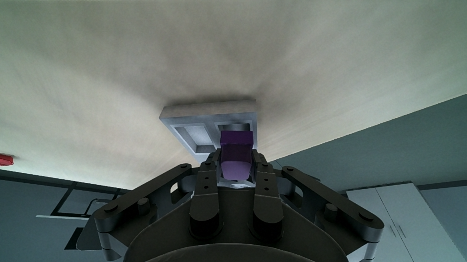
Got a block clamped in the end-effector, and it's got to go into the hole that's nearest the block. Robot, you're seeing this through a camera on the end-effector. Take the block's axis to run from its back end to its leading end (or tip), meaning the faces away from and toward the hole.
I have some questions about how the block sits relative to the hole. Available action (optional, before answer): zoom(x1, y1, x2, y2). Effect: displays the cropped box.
zoom(170, 80, 270, 180)
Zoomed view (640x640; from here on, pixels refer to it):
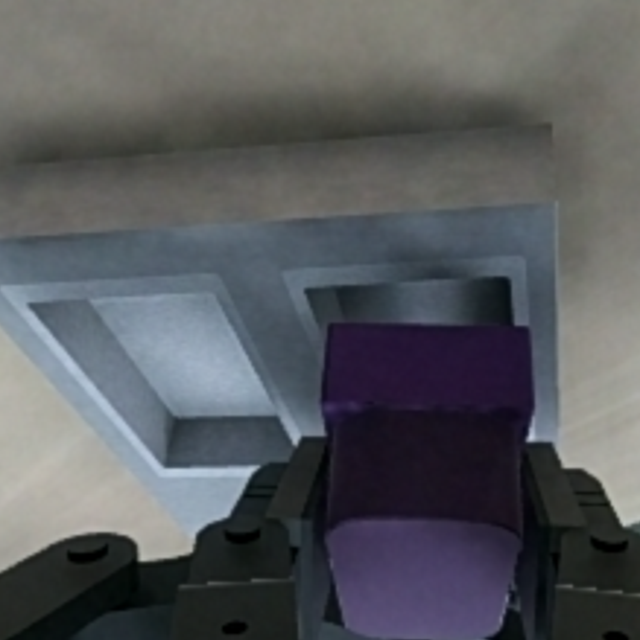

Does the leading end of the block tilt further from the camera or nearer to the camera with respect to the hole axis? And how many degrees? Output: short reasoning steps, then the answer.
If it were straight, the block would be seen about 61° from end-on
It's seen about 61° from end-on
Its back end leans 61 - 61 = 0°
So: 0 degrees

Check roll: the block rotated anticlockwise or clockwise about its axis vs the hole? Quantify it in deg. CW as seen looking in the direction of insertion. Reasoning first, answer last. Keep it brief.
Across its leading end, its midline runs from (340, 417) to (511, 421)
Matched to the hole, that would run from (341, 422) to (512, 415)
So it's rolled about 8° clockwise
So: Clockwise, 8 degrees

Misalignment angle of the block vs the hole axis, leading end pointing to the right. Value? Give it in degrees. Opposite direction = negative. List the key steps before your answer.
Leading end at (425, 419)
30 mm back along its center line: (422, 578)
If it were straight, that would be at (419, 578)
The difference has a component of 3.1 px to the right
At about 6.07 px/mm, that's 3.1 / 6.07 = 0.5 mm
Its back end leans asin(0.5 / 30) = 1° that way, so its leading end points to the left
So: -1

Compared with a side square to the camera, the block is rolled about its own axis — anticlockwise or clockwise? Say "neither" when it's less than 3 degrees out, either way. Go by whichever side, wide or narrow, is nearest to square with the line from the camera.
neither

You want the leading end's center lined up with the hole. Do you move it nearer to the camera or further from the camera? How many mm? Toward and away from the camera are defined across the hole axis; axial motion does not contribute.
Further, 1.5 mm

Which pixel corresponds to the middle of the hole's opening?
(429, 386)

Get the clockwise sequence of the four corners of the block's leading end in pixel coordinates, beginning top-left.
(327, 319), (531, 324), (498, 491), (349, 487)

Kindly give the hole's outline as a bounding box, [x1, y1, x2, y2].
[302, 276, 524, 464]

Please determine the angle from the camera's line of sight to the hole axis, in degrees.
59 degrees

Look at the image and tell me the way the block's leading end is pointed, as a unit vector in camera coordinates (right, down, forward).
[0.03, -0.82, 0.57]

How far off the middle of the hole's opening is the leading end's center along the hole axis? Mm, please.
8.1 mm

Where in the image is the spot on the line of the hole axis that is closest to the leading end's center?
(427, 423)

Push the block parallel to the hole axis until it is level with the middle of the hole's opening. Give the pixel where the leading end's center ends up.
(427, 381)
